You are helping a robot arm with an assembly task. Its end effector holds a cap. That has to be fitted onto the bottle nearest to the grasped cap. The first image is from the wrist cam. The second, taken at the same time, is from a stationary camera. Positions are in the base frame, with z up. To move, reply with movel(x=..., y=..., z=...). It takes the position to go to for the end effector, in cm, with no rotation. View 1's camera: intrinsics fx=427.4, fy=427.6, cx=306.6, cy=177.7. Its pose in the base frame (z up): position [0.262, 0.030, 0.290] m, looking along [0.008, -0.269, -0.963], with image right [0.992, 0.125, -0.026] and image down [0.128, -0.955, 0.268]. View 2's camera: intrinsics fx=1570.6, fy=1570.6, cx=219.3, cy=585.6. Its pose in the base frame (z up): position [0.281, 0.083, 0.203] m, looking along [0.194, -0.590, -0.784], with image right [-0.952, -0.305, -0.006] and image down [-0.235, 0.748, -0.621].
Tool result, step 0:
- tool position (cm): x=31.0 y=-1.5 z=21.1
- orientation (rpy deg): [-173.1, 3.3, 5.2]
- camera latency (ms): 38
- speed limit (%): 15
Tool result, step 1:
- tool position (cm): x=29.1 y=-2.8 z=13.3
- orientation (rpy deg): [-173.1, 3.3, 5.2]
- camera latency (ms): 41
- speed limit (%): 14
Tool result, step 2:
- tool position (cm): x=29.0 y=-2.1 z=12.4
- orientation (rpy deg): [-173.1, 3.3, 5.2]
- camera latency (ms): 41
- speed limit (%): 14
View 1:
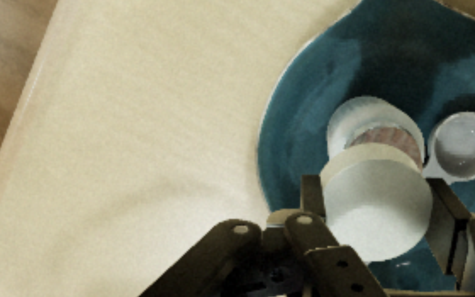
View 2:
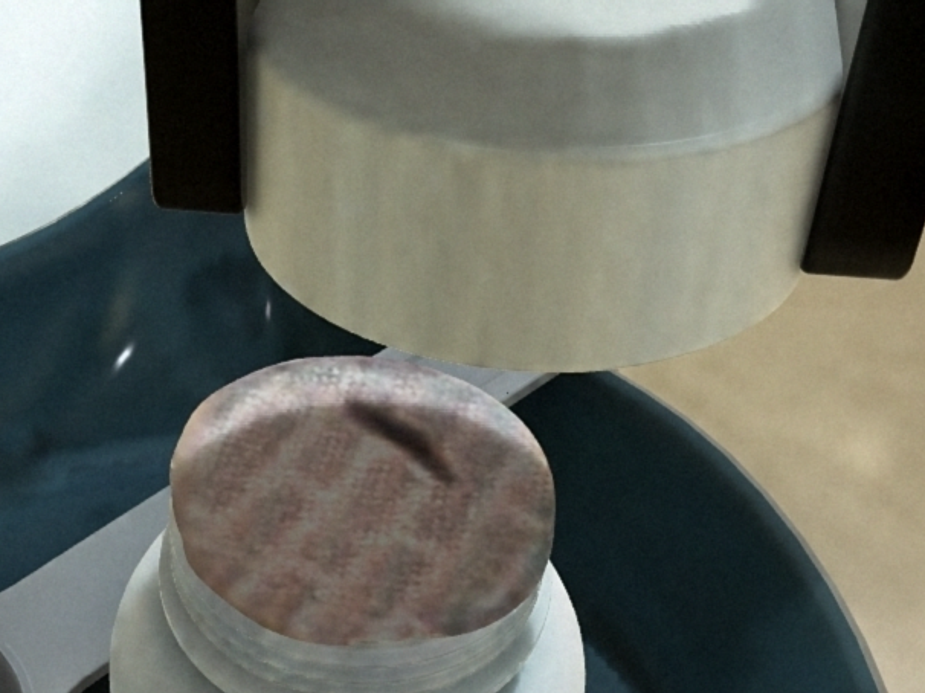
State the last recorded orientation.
[-173.1, 3.3, 5.2]

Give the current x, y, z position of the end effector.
x=29.0 y=-2.1 z=12.4

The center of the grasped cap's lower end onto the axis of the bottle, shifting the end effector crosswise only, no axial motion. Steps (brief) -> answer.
Now at x=29.0 y=-2.1 z=12.4
Move by x=1.0 y=0.6 z=0.0
x: 29.0 + 1.0 = 30.0
y: -2.1 + 0.6 = -1.5
z: 12.4 + 0.0 = 12.4
Answer: movel(x=30.0, y=-1.5, z=12.4)

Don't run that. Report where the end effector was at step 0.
x=31.0 y=-1.5 z=21.1
